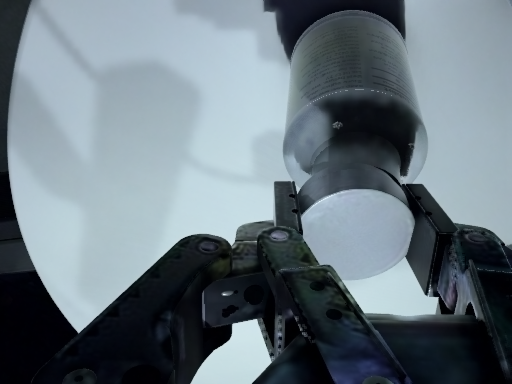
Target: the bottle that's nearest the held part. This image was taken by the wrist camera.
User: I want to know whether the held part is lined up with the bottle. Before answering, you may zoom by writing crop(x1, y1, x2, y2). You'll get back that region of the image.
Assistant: crop(220, 70, 440, 290)
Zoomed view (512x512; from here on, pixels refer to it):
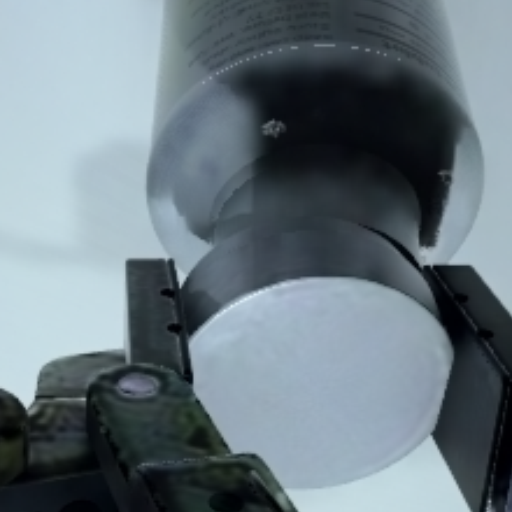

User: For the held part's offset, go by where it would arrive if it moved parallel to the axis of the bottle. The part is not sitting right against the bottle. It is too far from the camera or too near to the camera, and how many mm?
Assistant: Too near to the camera, by 1.9 mm.

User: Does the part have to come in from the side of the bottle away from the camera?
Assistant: No

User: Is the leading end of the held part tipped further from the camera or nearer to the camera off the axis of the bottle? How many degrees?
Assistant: Further, 8 deg

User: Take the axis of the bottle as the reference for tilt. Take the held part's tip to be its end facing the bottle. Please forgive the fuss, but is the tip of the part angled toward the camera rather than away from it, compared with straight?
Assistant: No

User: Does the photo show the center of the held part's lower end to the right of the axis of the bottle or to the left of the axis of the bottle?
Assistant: Left

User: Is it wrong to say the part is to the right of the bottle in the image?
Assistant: Yes

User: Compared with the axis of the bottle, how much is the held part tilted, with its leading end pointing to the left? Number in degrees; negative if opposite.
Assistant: +6

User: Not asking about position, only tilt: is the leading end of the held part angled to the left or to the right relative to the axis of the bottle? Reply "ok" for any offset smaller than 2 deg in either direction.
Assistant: Left
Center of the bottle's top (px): (317, 297)
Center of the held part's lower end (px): (295, 318)
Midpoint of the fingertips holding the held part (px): (290, 320)
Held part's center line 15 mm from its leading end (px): (310, 384)
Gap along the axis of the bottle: 6.0 mm
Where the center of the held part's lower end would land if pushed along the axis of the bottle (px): (293, 290)
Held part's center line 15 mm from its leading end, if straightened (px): (298, 396)
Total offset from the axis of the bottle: 4.0 mm
